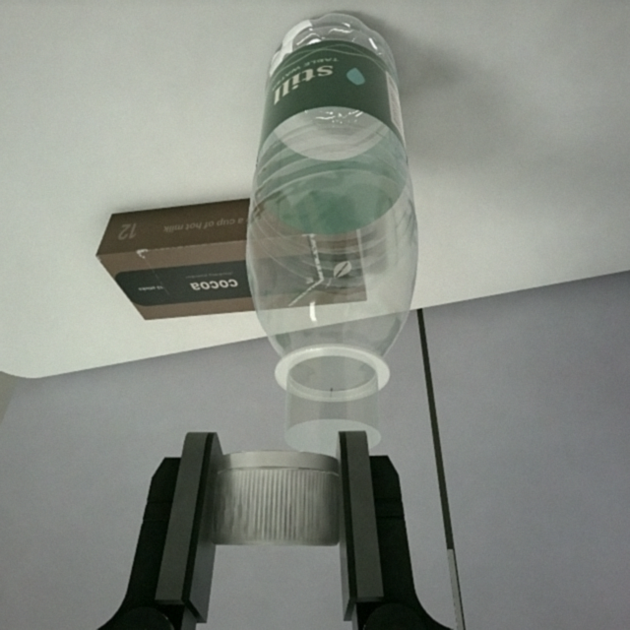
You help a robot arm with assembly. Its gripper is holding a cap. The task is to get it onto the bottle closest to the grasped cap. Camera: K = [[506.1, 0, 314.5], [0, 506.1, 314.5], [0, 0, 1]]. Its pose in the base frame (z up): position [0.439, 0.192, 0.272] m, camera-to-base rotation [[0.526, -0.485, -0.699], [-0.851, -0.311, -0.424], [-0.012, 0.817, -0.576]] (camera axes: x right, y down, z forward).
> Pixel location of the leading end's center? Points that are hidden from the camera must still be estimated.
(279,460)

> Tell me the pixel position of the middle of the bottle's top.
(332,438)

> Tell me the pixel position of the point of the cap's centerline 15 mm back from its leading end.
(276,524)

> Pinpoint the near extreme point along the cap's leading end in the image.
(276,449)

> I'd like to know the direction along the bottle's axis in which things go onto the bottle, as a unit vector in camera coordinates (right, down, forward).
[0.01, -0.82, 0.58]

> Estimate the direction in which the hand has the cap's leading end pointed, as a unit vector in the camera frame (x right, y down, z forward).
[0.01, -0.91, 0.42]

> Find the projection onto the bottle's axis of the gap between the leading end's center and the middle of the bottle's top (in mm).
6.3 mm

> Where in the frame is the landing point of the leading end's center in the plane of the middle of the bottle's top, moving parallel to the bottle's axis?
(280,436)

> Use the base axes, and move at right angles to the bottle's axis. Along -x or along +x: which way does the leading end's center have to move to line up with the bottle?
+x

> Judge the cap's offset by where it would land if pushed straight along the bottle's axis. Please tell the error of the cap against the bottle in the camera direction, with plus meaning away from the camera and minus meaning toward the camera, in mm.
-1.1 mm

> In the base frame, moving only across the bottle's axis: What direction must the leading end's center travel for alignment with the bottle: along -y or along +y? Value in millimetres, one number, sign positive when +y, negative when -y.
-12.2

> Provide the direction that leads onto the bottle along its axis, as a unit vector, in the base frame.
[0.00, 0.00, -1.00]

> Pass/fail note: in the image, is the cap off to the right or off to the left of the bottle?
Off to the left

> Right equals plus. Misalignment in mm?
-13.5 mm

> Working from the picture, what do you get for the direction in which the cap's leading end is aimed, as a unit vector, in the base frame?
[0.15, 0.09, -0.98]

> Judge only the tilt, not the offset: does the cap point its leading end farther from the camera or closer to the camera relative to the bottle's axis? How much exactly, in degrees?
closer, 10°

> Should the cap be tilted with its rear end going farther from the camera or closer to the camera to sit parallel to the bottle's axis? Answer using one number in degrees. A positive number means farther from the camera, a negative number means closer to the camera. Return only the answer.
-10

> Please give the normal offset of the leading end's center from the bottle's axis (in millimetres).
13.6 mm
